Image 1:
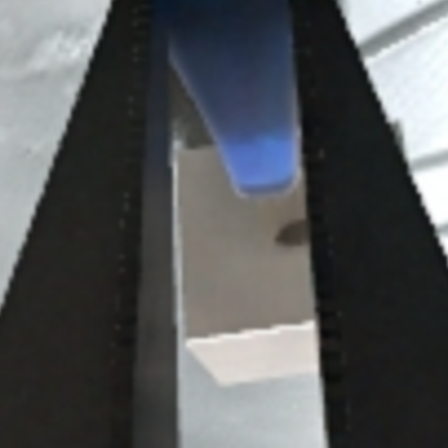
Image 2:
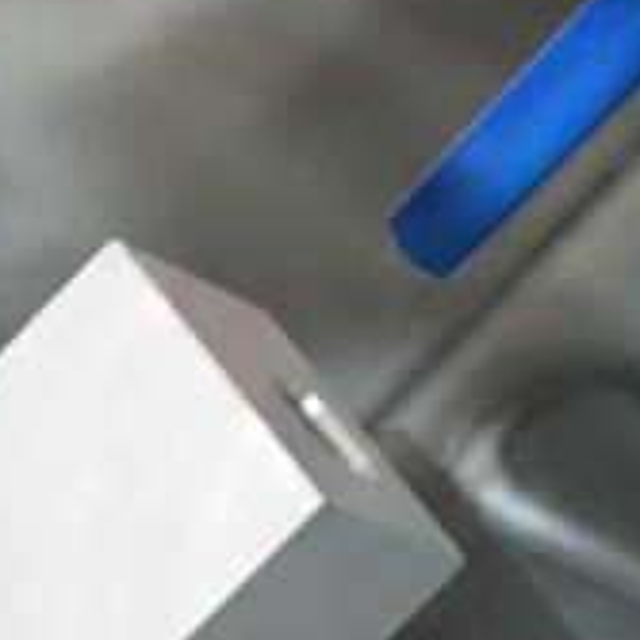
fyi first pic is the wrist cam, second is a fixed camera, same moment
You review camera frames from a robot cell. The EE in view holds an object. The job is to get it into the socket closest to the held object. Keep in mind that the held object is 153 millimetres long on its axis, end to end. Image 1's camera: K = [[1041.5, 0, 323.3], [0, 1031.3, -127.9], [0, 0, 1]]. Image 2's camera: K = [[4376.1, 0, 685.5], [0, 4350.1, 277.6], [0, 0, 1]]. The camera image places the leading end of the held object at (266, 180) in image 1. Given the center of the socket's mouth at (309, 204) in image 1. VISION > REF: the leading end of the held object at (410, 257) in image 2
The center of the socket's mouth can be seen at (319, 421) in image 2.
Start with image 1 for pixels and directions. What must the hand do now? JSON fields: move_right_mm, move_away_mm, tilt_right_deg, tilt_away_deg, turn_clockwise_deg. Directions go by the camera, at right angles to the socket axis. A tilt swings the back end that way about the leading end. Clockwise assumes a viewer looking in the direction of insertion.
{"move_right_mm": 5.3, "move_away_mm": 0.0, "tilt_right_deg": -1, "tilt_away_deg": 6, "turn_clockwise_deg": 0}
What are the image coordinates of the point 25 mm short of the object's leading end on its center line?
(255, 136)
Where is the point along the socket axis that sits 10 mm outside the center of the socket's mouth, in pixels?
(306, 185)
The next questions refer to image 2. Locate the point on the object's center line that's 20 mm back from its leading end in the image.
(549, 111)
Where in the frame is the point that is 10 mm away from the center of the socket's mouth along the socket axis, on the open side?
(391, 349)
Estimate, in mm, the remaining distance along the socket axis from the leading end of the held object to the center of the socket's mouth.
17.2 mm
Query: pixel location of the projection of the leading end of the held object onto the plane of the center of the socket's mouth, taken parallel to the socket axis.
(286, 382)
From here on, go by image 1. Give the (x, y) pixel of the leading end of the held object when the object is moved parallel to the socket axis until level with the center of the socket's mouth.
(275, 214)
